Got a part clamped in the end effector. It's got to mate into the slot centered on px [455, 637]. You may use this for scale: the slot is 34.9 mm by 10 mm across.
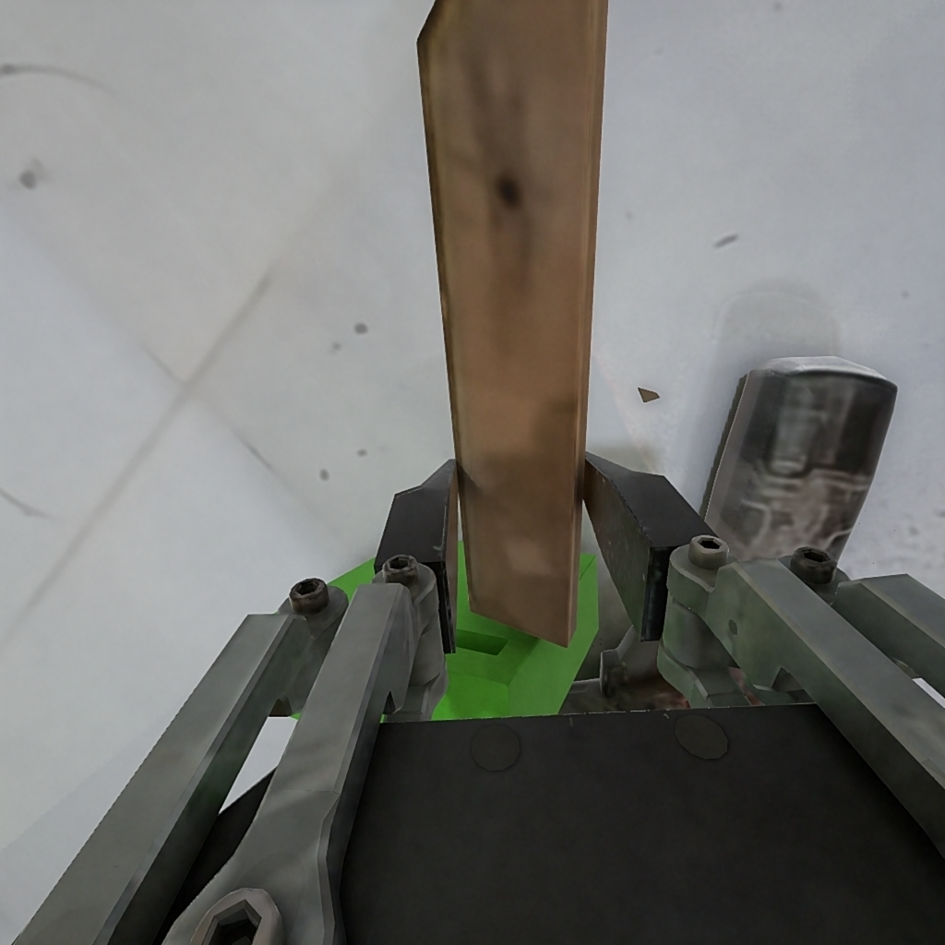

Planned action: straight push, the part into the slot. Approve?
No. Swing the part's rear end 17.5° away from the camera, pivoting on its leading end. Roll it 2.0° counterclockwise, as seen from its rear end. Shift the part 21.9 mm left and 2.2 mm away from the camera. Then push it straight in.
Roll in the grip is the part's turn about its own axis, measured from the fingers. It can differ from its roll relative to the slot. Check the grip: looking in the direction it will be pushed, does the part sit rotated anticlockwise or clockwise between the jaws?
It sits rotated clockwise between the jaws.
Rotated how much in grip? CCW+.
-29.3°
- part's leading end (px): x=521, y=621
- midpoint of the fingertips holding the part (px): x=515, y=463
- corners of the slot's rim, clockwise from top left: x=403, y=635, x=420, y=621, x=509, y=639, x=496, y=655
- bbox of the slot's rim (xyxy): [403, 621, 509, 655]
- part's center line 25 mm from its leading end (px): x=520, y=560
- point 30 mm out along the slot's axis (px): x=447, y=551
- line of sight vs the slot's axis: 60.3°
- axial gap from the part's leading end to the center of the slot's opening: 5.0 mm
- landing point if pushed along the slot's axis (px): x=522, y=635
